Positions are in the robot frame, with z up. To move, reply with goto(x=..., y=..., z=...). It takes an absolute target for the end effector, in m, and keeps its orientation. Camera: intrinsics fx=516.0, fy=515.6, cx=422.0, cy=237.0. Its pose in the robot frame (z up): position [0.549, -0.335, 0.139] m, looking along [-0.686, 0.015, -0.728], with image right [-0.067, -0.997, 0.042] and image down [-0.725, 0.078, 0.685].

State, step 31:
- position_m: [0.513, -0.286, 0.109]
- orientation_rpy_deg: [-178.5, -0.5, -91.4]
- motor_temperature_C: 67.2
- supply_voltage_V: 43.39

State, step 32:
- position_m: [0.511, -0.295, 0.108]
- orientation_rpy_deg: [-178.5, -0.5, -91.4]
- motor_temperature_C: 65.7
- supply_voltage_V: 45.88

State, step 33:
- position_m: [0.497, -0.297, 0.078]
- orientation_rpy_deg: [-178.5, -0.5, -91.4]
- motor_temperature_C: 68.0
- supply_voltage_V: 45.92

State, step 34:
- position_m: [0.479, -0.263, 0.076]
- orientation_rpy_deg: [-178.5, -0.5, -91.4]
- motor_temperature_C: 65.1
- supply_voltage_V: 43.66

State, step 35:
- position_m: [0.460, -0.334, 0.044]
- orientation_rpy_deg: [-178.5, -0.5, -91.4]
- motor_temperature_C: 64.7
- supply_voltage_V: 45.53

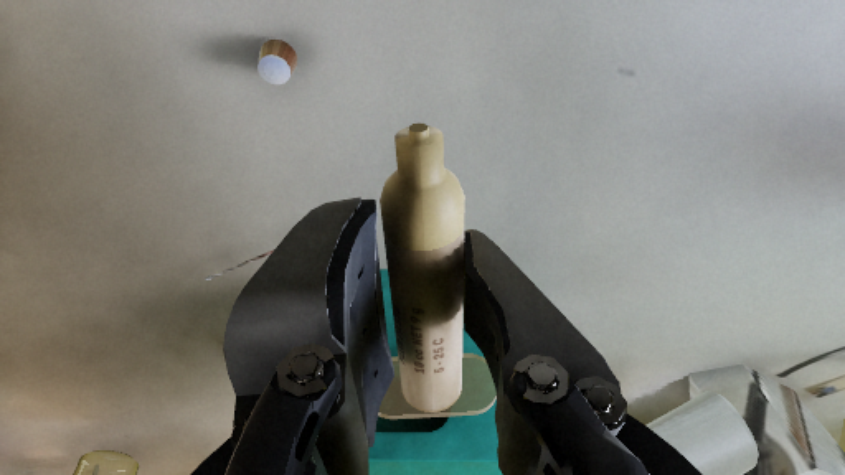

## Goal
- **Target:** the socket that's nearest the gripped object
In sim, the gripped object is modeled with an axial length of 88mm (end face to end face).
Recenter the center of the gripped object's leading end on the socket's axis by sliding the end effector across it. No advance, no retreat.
goto(x=0.462, y=-0.320, z=0.044)

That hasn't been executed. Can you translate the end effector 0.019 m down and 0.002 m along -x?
goto(x=0.458, y=-0.334, z=0.025)

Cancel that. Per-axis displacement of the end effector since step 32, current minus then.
[-0.051, -0.039, -0.064]
